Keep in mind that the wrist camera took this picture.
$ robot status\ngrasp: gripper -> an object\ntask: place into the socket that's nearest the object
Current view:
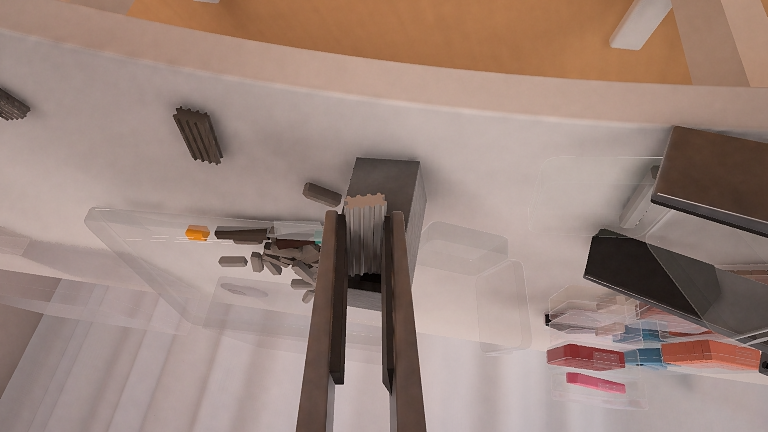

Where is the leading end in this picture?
(364, 267)
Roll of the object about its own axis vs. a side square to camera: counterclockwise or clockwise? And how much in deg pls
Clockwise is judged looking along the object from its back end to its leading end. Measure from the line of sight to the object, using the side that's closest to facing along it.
11° counterclockwise
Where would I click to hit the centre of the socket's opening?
(366, 269)
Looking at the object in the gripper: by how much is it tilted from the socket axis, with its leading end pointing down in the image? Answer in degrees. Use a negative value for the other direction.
20
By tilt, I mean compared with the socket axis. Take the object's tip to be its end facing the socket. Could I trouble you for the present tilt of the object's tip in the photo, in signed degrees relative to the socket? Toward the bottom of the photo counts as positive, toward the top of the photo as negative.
+20°
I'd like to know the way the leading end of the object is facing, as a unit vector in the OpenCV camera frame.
[-0.04, 0.72, 0.69]
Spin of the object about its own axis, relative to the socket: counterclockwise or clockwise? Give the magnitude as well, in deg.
25° counterclockwise
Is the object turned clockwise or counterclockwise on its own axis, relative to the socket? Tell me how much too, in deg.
25° counterclockwise
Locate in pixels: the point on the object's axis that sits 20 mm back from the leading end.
(364, 233)
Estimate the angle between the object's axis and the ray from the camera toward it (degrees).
39
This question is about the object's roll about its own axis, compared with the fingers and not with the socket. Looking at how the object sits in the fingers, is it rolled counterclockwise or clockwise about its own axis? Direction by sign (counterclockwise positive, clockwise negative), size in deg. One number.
11
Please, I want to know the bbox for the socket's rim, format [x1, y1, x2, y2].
[344, 255, 389, 284]
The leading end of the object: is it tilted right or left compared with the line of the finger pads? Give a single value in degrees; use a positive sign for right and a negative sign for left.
0
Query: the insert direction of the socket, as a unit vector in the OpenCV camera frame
[0.18, 0.44, 0.88]
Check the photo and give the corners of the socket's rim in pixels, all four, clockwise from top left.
(349, 255), (389, 260), (384, 284), (344, 278)
